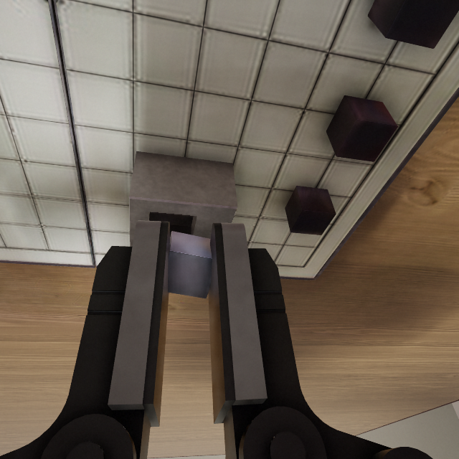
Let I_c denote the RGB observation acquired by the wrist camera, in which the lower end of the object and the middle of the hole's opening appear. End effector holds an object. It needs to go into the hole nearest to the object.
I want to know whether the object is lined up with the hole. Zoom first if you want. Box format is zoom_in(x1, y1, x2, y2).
zoom_in(130, 190, 270, 330)
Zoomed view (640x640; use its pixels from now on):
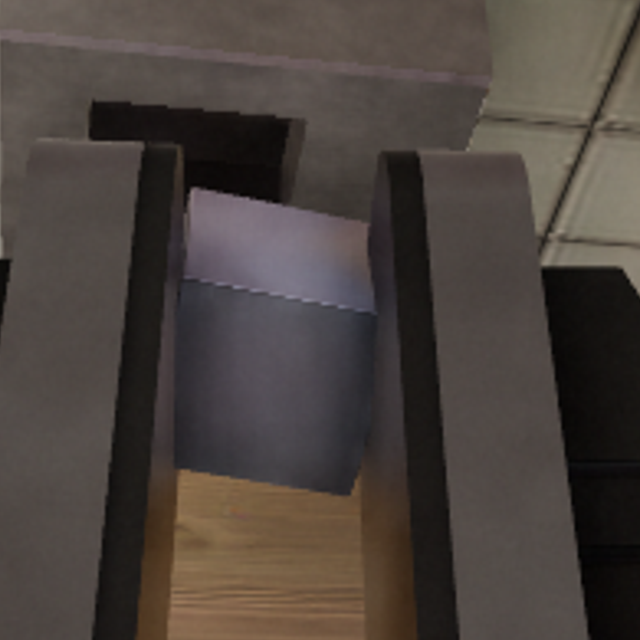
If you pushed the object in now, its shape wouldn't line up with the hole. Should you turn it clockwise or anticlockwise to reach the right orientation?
Turn it anticlockwise.
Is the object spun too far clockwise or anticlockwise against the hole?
clockwise
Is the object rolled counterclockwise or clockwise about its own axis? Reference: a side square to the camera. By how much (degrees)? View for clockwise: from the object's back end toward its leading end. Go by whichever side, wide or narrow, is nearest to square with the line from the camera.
13.6° clockwise
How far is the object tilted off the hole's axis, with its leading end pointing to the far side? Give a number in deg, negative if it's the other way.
26.7
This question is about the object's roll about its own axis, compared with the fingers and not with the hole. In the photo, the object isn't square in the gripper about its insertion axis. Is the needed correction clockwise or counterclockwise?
Counterclockwise
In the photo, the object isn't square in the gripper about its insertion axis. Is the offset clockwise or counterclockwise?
Clockwise
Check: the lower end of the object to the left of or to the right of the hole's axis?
Right
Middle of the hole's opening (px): [189, 177]
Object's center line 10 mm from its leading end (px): [270, 385]
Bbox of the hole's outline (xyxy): [79, 99, 308, 246]
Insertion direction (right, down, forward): [-0.07, -0.78, 0.63]
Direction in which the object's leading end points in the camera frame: [-0.11, -0.41, 0.90]
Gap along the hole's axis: 7.3 mm
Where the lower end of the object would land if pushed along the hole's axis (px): [270, 191]
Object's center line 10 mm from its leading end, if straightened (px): [267, 448]
